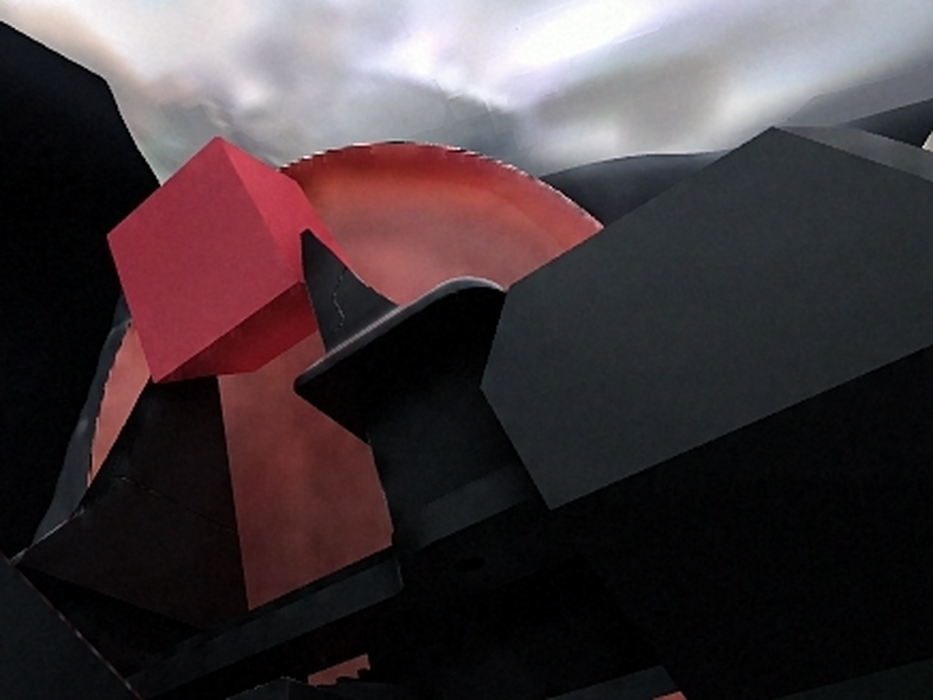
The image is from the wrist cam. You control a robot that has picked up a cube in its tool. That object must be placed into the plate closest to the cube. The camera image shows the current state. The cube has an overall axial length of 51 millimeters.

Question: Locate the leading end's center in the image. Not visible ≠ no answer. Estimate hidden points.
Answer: [276, 273]

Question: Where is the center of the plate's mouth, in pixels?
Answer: [303, 375]

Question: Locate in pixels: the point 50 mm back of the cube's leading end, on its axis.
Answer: [188, 255]

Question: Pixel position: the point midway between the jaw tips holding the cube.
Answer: [247, 292]

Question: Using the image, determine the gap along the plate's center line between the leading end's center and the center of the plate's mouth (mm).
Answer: 12.7 mm

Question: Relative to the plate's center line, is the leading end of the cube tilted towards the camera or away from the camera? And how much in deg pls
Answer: away, 13.9 degrees

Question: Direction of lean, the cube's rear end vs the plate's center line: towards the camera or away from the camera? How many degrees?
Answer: towards, 13.9 degrees

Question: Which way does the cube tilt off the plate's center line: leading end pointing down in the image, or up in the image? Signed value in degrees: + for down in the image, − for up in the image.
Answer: -15.3

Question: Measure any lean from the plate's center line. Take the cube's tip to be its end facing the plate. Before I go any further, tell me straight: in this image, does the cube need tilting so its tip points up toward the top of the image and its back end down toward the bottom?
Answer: No

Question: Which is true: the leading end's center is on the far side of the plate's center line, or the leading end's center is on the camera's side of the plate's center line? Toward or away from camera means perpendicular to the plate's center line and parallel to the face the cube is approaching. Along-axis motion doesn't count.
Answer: far side

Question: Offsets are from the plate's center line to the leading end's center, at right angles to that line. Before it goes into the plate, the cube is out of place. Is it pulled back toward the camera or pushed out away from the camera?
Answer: Pushed out

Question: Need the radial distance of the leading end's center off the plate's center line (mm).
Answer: 32.8 mm
